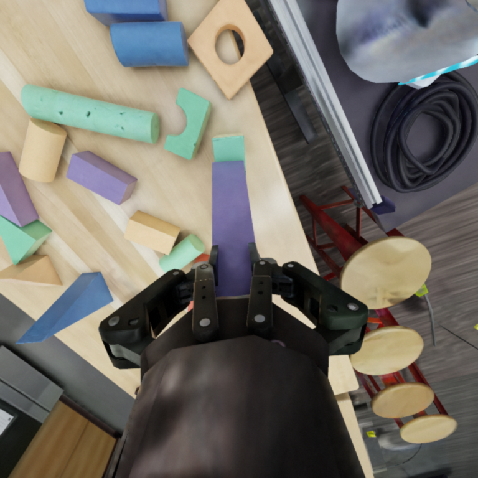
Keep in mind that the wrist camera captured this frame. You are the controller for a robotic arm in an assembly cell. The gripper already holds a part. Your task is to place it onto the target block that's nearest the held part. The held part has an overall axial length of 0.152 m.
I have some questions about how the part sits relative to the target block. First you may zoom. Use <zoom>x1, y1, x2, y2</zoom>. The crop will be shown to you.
<zoom>100, 100, 370, 370</zoom>
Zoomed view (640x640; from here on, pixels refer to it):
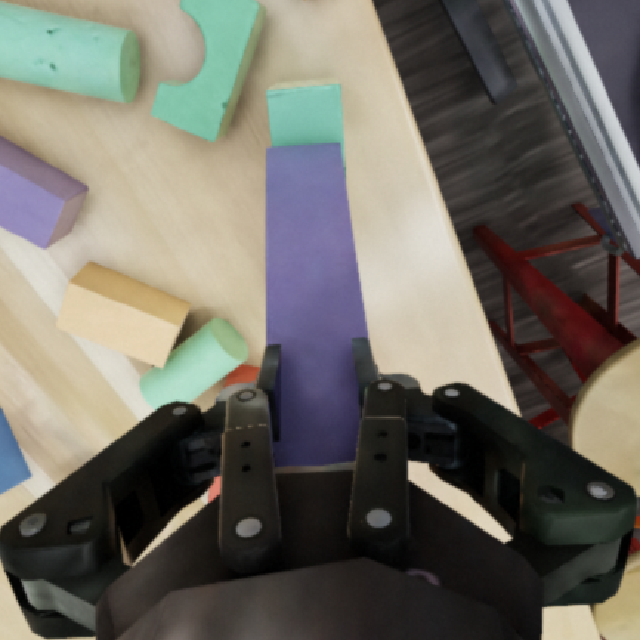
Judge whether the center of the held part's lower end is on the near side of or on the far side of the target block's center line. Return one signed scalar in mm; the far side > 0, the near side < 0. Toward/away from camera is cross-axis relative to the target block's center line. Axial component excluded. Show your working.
Leading end at (308, 218), target block at (315, 238)
Gap along the axis ≈ 2.1 mm
Pushed straight on, it lands at (308, 217)
Its miss has a component of 21.2 px to the near side
Scale that way ≈ 1.8 px/mm
Offset = 21.2 / 1.8 = 11.8 mm
=> -11.8
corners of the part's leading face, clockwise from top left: (265, 146), (340, 142), (346, 281), (280, 285)
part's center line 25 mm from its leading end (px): (307, 232)
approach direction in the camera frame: [-0.02, -0.47, 0.88]
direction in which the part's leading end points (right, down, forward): [-0.02, -0.47, 0.88]
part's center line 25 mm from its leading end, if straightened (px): (307, 232)
